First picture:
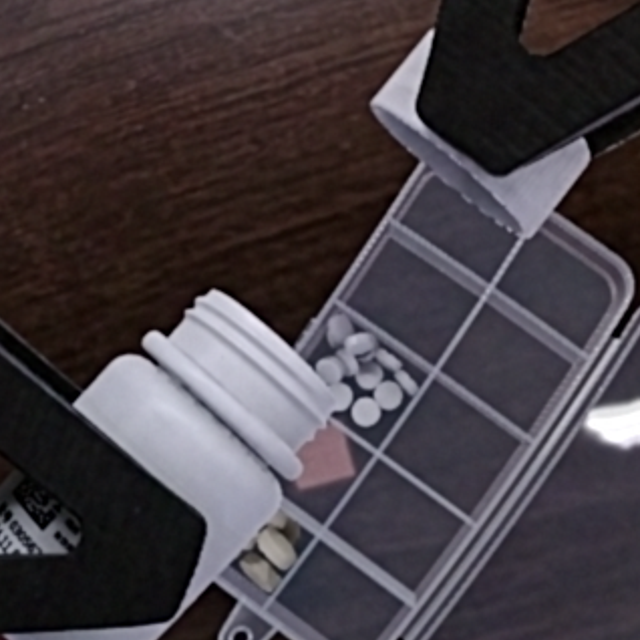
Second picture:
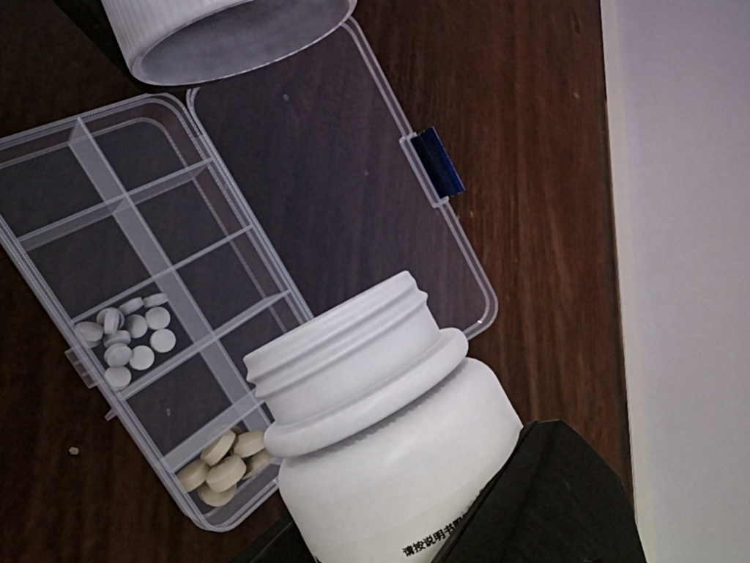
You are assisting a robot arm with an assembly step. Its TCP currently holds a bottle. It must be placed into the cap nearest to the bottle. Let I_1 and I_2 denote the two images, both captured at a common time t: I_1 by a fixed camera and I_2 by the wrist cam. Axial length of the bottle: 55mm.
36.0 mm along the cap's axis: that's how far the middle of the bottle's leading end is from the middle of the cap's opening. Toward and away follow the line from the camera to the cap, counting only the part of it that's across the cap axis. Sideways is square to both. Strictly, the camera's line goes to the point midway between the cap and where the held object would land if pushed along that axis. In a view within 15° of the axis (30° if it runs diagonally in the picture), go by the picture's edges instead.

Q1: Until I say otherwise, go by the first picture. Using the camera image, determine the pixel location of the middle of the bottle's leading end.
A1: [275, 347]

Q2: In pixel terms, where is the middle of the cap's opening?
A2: [449, 171]

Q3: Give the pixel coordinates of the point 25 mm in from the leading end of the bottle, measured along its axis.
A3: [160, 473]

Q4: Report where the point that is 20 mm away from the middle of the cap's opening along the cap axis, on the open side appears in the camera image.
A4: [362, 277]

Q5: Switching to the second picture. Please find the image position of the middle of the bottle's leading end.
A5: [327, 312]

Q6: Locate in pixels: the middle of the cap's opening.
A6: [247, 42]

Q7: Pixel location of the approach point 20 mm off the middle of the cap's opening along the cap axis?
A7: [304, 192]

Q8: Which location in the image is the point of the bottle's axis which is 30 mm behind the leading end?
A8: [431, 507]

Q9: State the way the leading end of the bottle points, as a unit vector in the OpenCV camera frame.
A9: [-0.47, -0.88, 0.00]

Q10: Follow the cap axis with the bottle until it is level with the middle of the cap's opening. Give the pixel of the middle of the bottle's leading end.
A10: [225, 45]

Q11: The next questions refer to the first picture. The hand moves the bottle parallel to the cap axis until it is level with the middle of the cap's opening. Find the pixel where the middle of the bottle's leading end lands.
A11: [432, 157]

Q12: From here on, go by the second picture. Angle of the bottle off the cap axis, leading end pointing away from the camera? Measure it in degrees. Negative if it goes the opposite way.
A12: 11

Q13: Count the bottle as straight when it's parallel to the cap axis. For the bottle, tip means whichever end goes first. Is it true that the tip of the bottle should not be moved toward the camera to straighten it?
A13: No

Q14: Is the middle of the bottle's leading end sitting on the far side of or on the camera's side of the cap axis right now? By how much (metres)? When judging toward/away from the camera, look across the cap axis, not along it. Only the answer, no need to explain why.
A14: Camera's side, 0.002 m

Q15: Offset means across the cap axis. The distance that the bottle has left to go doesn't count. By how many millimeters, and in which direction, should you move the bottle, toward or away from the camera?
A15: 2 mm away from the camera
